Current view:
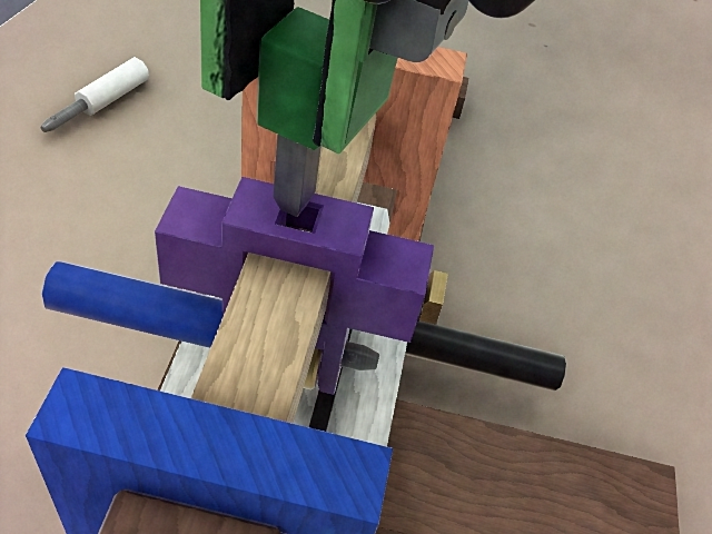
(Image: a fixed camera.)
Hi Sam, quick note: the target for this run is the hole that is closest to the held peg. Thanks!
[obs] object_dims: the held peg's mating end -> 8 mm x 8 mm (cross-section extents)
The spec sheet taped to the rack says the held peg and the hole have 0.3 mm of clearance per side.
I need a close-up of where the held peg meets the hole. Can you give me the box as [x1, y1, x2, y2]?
[220, 130, 350, 260]
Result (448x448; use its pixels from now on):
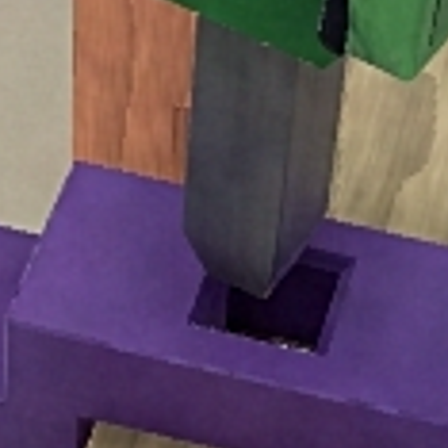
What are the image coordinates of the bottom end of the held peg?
(250, 267)
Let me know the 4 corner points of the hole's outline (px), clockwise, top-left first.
(228, 233), (348, 261), (319, 348), (196, 320)
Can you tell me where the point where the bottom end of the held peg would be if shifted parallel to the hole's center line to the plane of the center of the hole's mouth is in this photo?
(249, 278)
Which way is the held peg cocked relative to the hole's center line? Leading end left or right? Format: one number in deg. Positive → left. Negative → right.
0.4
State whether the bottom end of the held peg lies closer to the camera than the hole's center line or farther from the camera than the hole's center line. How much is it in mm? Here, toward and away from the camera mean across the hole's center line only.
1.0 mm farther
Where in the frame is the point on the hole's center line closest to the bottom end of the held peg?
(274, 280)
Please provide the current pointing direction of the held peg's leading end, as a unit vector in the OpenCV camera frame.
[-0.13, 0.64, 0.76]
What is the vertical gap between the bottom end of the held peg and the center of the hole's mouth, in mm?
1.1
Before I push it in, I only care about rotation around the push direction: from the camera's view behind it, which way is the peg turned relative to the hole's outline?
Clockwise
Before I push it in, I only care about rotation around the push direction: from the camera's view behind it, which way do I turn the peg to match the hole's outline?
Counterclockwise
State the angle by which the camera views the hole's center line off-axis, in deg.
43.7
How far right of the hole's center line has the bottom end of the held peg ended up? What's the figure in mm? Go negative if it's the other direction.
-1.8
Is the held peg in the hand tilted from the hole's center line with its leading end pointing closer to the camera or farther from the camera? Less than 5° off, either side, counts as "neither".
neither
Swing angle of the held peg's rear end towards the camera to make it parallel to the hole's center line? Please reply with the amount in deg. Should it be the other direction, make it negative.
0.0
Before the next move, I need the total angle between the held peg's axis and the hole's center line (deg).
0.4
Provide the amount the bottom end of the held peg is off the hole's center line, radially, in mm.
2.1
